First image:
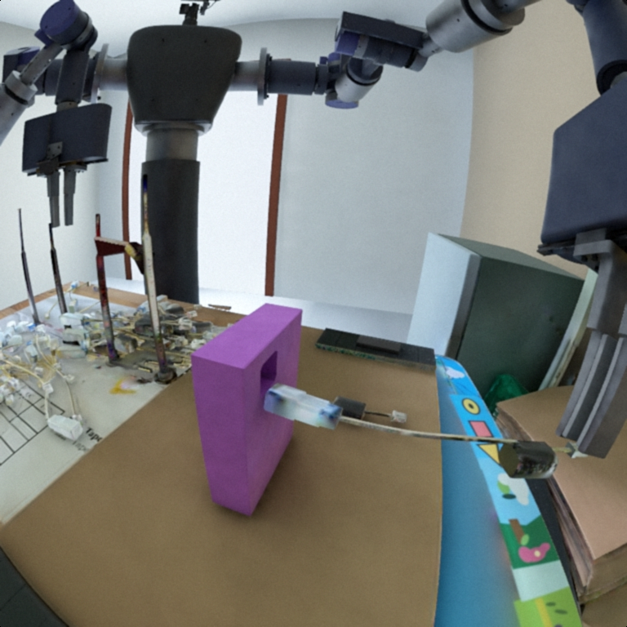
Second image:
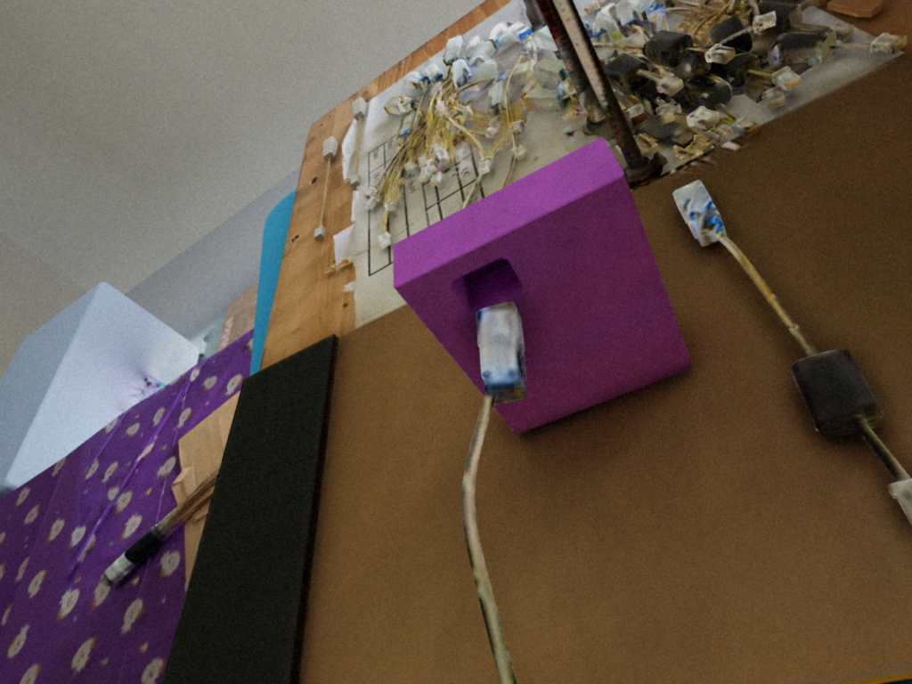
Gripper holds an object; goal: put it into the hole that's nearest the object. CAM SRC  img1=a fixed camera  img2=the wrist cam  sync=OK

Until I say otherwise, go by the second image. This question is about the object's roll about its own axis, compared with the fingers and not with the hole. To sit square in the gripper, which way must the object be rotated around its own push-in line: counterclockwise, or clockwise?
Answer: It must be rotated clockwise, by 7 degrees.

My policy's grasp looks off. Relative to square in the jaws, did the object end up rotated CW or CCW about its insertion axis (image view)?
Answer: CCW

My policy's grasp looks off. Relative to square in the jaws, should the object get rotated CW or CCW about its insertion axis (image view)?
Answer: CW

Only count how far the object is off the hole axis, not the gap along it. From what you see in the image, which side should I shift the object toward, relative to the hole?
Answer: The left

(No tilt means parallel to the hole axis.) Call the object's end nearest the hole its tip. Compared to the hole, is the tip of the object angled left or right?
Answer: Right.

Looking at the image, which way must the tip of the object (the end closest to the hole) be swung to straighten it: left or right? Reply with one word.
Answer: left

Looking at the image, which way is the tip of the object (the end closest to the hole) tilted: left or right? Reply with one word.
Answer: right

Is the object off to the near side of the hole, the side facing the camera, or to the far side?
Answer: far

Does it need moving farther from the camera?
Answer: No.

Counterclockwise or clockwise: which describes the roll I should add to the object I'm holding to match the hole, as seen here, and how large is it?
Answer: Counterclockwise, 7°.

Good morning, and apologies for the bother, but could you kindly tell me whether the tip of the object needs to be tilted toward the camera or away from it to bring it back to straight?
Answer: Away

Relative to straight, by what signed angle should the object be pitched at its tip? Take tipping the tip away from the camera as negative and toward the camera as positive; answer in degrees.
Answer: -3°
